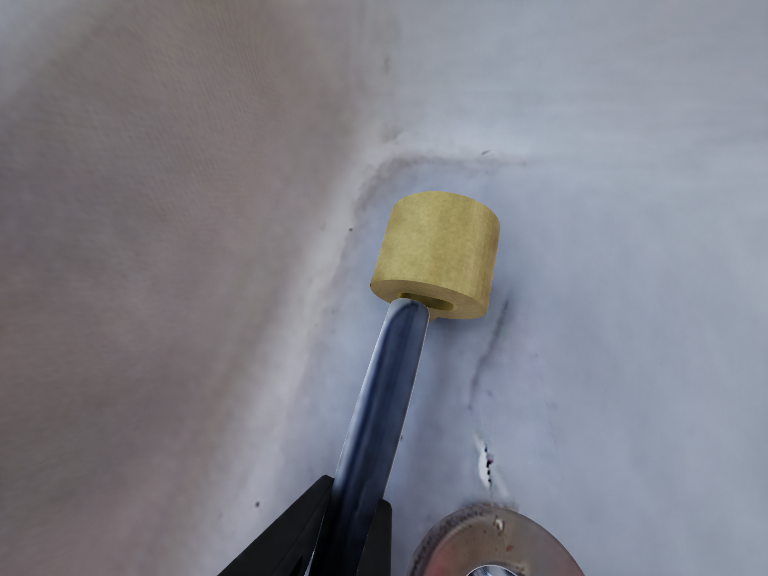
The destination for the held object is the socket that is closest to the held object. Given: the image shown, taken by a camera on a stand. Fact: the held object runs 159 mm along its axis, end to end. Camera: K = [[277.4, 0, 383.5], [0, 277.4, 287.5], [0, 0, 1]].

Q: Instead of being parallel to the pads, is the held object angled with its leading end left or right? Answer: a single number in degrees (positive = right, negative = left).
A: -1
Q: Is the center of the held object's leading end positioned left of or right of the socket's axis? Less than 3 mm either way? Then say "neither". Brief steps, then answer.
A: Leading end at [412, 300], socket at [425, 301]
Gap along the axis ≈ 1.5 mm
Pushed straight in, it lands at [413, 296]
Its miss has a component of 12.9 px left
Scale that way ≈ 3.22 px/mm
Offset = 12.9 / 3.22 = 4.0 mm
So: Left
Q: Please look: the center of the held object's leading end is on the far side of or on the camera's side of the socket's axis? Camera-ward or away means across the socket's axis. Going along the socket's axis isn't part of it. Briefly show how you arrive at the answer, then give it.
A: Leading end at [412, 300], socket at [425, 301]
Gap along the axis ≈ 1.5 mm
Pushed straight in, it lands at [413, 296]
Its miss has a component of 3.1 px towards the camera
Scale that way ≈ 0.85 px/mm
Offset = 3.1 / 0.85 = 3.6 mm
So: Camera's side
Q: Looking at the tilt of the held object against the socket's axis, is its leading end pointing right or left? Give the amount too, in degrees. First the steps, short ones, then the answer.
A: Leading end at [412, 300]
50 mm back along its center line: [361, 476]
If it were straight, that would be at [369, 483]
The difference has a component of 9.5 px left
At about 3.84 px/mm, that's 9.5 / 3.84 = 2.5 mm
Its back end leans asin(2.5 / 50) = 3° that way, so its leading end points right
So: Right, 3 degrees
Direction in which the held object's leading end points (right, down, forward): [0.30, -0.93, 0.23]
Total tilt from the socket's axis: 4 degrees
